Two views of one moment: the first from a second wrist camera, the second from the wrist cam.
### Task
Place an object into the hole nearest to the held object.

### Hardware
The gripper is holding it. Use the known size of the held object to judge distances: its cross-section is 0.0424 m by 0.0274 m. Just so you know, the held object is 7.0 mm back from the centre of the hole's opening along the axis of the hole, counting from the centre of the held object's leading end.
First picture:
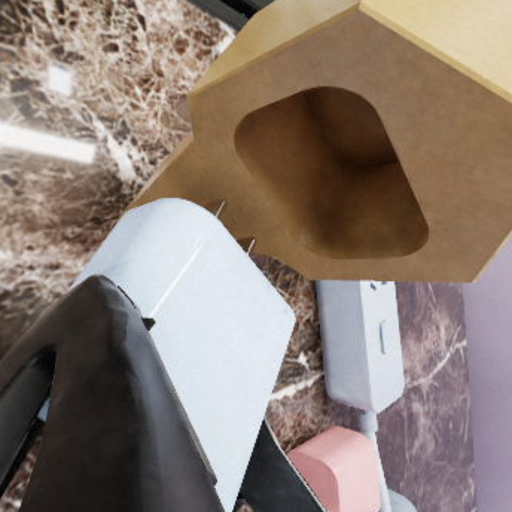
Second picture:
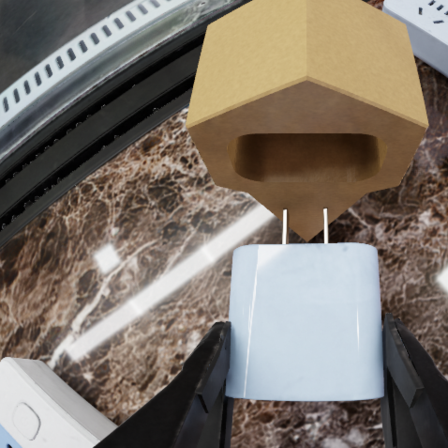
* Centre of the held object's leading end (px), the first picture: (232, 221)
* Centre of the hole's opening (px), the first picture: (326, 188)
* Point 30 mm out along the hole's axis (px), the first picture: (272, 305)
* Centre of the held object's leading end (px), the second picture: (305, 210)
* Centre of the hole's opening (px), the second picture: (307, 160)
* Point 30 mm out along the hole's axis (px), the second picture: (306, 267)
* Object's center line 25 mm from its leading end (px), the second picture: (305, 287)
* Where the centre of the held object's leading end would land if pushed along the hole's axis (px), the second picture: (305, 190)
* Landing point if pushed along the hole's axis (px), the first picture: (243, 201)

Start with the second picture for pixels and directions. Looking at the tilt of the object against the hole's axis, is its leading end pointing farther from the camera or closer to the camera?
Farther

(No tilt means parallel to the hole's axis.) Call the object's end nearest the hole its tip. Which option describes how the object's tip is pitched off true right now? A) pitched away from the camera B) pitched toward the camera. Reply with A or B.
A

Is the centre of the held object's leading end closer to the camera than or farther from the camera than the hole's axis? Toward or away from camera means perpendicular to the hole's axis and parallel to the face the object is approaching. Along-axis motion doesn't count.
Farther

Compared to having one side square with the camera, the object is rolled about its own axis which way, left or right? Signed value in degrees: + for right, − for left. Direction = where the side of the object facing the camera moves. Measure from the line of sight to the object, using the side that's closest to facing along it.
-3

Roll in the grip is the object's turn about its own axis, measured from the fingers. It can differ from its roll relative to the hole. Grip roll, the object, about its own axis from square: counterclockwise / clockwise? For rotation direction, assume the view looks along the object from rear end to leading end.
Counterclockwise

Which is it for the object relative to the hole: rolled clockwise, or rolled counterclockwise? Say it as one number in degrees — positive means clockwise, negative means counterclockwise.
-3
